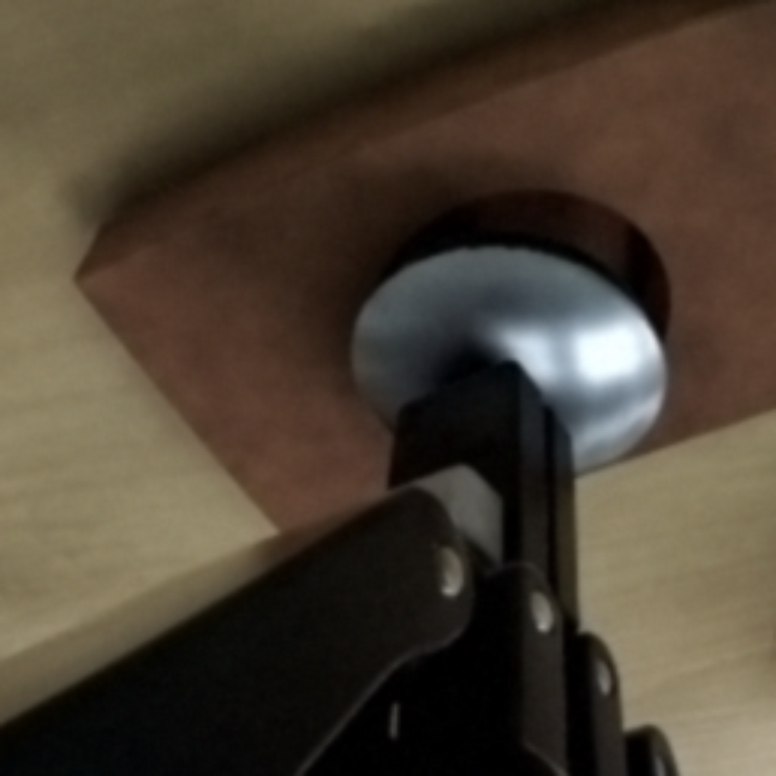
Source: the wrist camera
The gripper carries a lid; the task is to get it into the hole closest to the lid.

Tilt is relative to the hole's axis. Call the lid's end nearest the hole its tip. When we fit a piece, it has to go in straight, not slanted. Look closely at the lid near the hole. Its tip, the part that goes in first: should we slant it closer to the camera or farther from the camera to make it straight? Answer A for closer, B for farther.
B
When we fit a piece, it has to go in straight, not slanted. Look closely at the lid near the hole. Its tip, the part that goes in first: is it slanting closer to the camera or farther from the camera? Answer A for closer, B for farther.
A
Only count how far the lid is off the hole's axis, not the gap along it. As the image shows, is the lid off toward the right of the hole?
No
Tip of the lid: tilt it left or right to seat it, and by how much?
Left by 14°
